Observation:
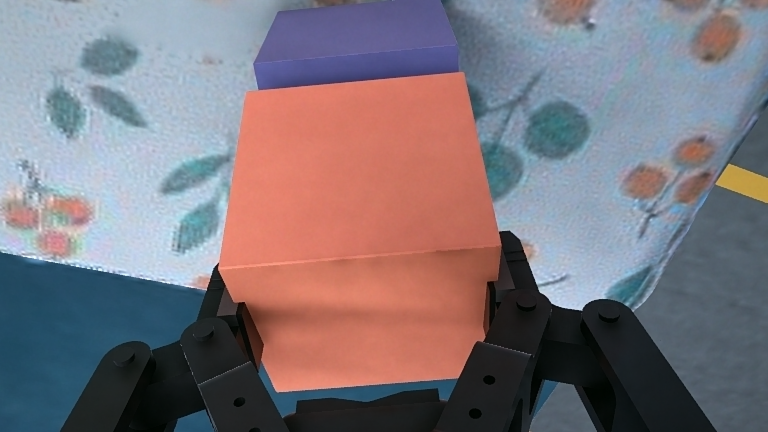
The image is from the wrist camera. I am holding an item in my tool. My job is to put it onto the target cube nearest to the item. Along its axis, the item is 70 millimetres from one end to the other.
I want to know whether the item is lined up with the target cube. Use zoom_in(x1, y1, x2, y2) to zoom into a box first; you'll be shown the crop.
zoom_in(220, 0, 640, 420)
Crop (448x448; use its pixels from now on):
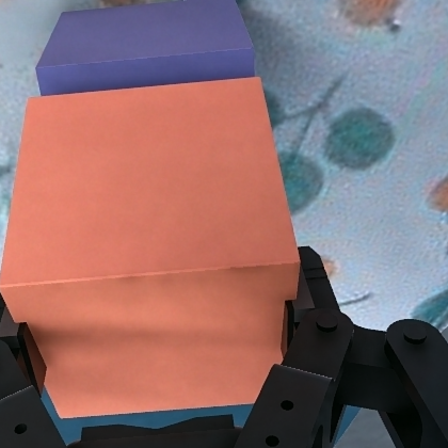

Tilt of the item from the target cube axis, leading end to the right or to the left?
Left

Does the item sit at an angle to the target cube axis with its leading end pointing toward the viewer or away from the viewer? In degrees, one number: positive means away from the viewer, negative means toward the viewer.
-16

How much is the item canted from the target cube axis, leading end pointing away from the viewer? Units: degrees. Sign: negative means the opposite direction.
-16

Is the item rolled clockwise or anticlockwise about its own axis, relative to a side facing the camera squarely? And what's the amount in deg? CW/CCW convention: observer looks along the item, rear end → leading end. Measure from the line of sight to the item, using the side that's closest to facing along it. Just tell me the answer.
4 degrees anticlockwise

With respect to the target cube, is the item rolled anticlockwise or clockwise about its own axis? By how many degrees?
0 degrees

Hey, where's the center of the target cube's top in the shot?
(155, 156)

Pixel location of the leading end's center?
(154, 170)

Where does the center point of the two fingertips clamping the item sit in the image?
(157, 269)

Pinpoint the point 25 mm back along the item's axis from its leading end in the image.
(156, 226)

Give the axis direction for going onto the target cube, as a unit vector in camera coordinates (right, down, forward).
[-0.02, -0.54, 0.84]

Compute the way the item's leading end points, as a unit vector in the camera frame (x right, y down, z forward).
[-0.05, -0.76, 0.65]

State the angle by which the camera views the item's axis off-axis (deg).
44

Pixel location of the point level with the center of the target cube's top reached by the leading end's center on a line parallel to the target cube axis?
(154, 157)

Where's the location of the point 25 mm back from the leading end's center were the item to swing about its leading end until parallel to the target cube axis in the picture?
(154, 208)

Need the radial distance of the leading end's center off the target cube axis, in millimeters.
0.2
